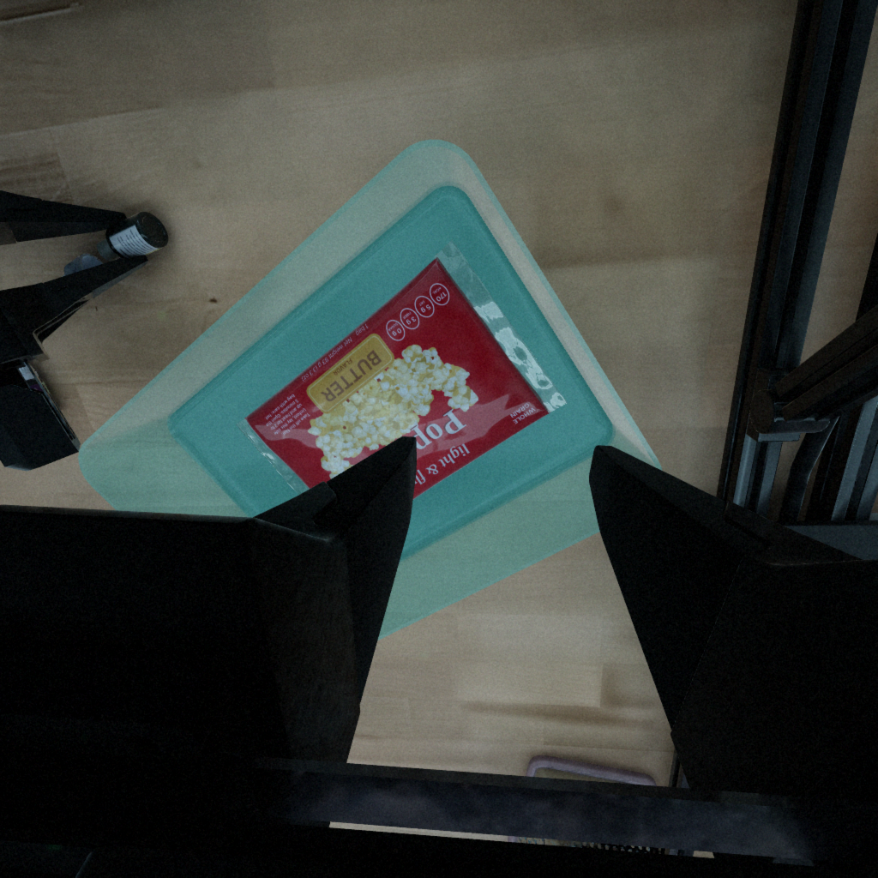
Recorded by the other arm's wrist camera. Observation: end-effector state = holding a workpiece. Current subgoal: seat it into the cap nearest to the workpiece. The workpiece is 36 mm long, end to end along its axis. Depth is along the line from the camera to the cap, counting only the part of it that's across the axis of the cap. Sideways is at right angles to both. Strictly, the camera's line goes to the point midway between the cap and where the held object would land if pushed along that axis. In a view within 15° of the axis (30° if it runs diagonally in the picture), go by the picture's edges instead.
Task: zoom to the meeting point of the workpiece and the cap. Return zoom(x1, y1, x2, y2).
zoom(50, 170, 170, 290)
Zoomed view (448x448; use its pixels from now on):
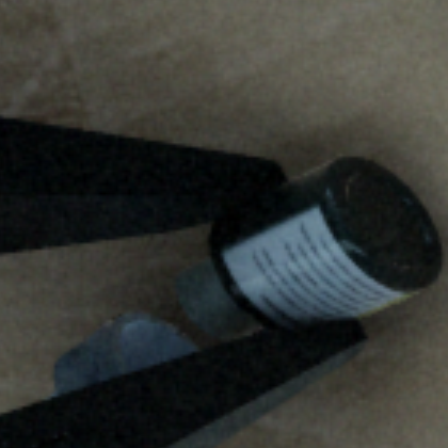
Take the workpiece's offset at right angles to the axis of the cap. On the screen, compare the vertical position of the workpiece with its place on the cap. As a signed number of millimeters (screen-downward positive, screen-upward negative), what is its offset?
-5.1 mm
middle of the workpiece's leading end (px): [211, 304]
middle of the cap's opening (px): [167, 368]
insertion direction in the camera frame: [-0.94, 0.26, 0.22]
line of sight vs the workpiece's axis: 48°
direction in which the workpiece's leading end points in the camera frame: [-0.93, 0.22, 0.28]
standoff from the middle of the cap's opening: 12.1 mm
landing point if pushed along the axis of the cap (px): [150, 332]
